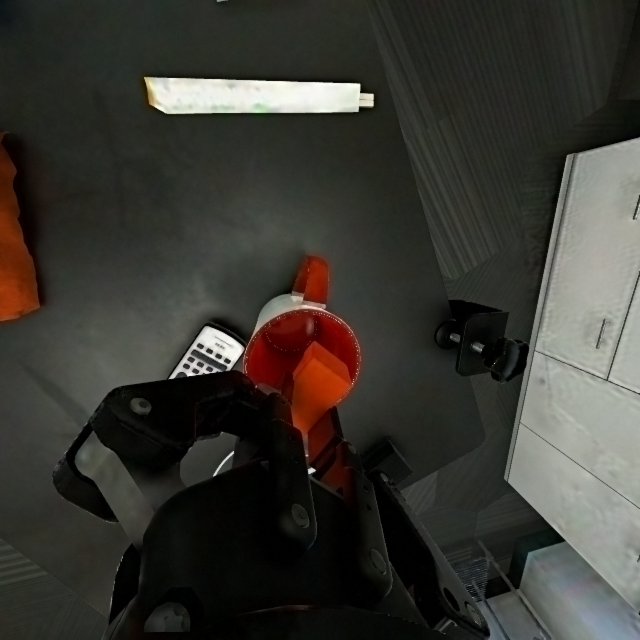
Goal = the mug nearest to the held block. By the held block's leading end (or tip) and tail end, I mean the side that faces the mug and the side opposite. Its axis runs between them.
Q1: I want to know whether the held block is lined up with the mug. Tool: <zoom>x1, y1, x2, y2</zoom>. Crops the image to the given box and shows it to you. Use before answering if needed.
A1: <zoom>180, 240, 410, 470</zoom>
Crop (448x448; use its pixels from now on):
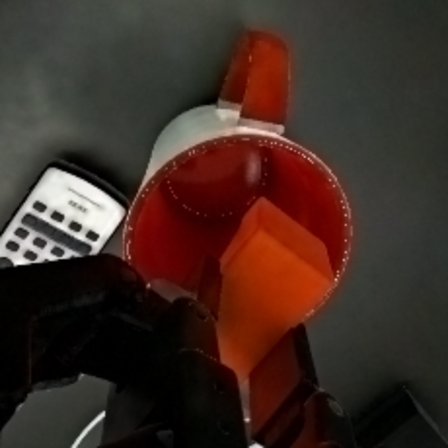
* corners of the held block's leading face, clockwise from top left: x=261, y=193, x=326, y=243, x=220, y=361, x=157, y=317

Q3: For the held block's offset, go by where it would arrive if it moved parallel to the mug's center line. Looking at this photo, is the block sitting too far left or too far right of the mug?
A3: It's sitting too far left.

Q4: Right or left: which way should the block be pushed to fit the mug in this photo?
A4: It should be pushed to the right.
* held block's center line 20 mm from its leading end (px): x=236, y=310
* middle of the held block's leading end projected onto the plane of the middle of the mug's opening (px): x=233, y=257

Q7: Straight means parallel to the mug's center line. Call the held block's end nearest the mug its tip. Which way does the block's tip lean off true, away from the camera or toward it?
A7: Away

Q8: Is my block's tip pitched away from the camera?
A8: Yes.

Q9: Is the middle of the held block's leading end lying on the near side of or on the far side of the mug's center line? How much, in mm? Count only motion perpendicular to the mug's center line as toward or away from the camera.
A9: 3.2 mm to the far side
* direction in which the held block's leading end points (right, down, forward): [-0.01, -0.24, 0.97]

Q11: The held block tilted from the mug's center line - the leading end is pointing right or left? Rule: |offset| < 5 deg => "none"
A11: right

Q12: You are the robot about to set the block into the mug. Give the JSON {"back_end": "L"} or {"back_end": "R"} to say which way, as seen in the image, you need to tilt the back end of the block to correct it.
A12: {"back_end": "R"}

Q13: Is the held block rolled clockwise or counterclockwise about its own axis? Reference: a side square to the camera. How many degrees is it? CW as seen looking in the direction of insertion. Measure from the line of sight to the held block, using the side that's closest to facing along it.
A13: 32 deg clockwise
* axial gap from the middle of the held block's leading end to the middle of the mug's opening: 18.6 mm
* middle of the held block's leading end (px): x=240, y=281
